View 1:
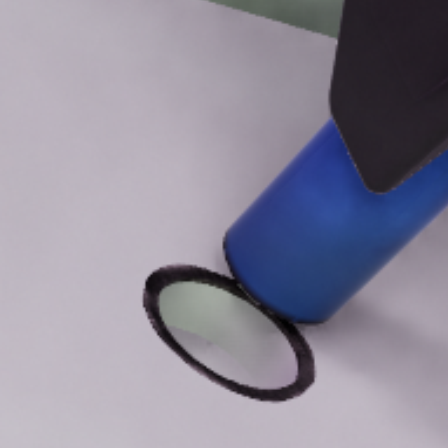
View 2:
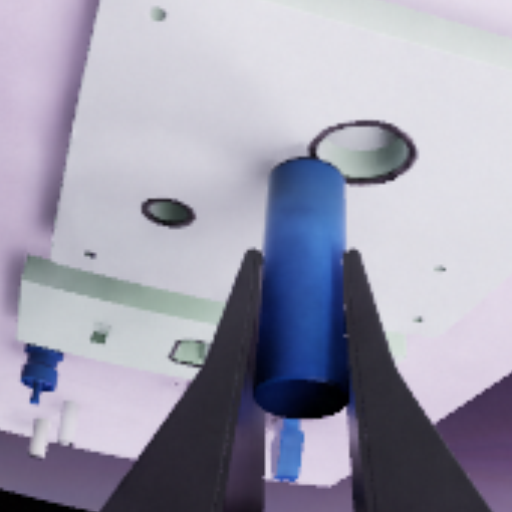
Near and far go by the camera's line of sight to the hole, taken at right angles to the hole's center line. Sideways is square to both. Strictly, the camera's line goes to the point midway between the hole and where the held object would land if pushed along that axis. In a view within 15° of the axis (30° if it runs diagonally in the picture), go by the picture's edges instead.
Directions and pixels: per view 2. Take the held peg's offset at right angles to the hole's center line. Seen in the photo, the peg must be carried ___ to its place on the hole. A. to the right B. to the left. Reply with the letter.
A

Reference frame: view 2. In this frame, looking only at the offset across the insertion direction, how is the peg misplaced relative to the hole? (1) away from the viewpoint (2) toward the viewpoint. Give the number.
1

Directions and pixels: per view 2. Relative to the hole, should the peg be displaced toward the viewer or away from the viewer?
Toward the viewer

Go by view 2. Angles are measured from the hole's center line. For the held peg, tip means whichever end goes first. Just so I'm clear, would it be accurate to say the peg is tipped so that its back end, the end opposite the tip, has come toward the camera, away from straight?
Yes
